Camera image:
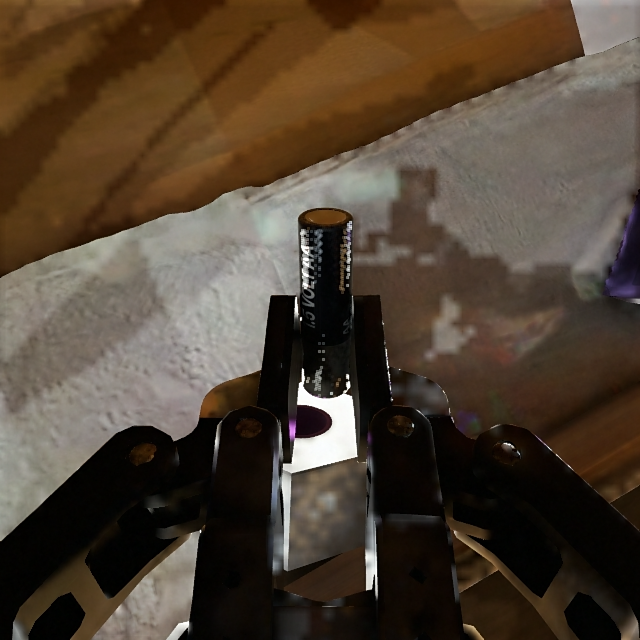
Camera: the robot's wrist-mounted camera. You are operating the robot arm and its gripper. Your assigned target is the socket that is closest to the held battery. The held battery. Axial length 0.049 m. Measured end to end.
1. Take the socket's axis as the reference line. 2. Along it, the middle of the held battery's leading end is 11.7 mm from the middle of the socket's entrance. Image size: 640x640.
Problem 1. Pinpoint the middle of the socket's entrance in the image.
[300, 420]

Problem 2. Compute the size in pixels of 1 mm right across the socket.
3.5

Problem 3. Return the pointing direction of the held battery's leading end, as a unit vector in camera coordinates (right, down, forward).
[-0.02, 0.87, 0.50]

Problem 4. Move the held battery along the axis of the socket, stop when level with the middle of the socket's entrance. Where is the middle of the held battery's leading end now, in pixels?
[324, 424]

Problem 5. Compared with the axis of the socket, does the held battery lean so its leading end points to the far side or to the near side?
far side

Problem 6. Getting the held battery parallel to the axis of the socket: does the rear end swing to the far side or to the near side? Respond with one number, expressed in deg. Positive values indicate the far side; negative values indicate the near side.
11

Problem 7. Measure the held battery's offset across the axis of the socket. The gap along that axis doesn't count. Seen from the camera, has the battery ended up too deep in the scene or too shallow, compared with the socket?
Too shallow

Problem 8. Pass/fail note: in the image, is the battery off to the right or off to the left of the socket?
Off to the right

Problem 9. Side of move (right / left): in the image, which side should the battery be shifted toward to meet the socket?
Left

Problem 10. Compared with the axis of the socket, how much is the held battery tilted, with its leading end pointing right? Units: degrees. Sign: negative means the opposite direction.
1
